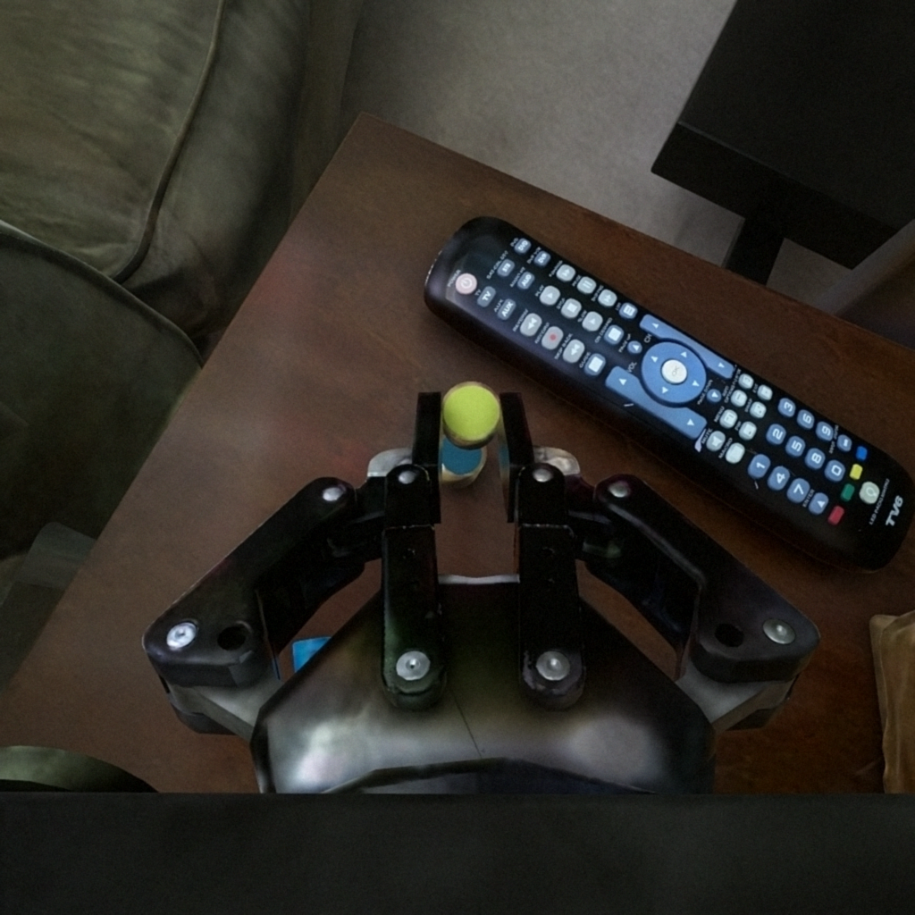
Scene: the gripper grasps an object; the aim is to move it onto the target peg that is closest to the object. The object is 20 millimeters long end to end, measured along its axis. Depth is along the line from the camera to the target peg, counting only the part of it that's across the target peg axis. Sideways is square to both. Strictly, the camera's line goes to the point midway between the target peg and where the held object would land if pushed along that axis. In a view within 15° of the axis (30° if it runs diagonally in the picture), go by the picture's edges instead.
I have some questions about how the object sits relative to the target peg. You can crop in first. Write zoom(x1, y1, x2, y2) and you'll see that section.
zoom(380, 350, 520, 490)
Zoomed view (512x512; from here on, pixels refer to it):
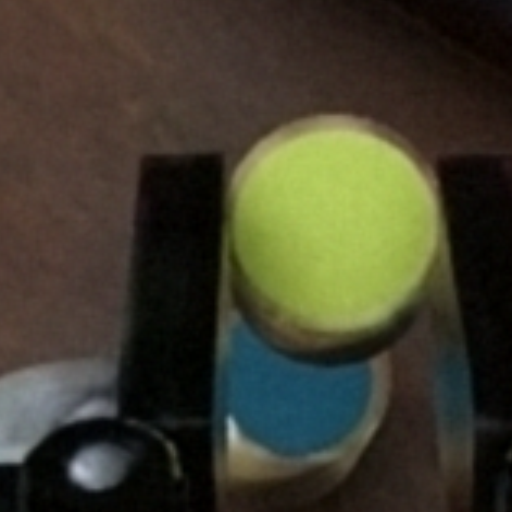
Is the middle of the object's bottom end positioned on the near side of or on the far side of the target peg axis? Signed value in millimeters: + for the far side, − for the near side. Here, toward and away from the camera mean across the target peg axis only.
2
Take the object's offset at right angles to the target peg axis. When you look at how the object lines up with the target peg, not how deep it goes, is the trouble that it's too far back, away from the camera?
Yes
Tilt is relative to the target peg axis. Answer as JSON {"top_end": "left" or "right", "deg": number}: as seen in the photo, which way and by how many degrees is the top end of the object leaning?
{"top_end": "left", "deg": 3.3}
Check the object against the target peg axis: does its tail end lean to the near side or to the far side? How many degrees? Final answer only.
11.9° to the near side
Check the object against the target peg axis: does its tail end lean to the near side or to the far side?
Near side
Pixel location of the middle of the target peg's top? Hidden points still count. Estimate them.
[302, 368]
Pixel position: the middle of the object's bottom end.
[329, 267]
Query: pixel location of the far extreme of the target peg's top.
[336, 289]
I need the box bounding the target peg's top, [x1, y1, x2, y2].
[211, 283, 391, 456]
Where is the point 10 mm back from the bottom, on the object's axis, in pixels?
[331, 244]
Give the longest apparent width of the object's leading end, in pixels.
205
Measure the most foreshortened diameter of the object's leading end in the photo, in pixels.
200
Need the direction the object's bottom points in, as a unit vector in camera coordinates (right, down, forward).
[0.00, 0.15, 0.99]
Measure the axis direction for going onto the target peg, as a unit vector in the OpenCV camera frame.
[-0.13, 0.31, 0.94]
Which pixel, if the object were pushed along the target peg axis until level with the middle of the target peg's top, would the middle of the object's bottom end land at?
[296, 345]
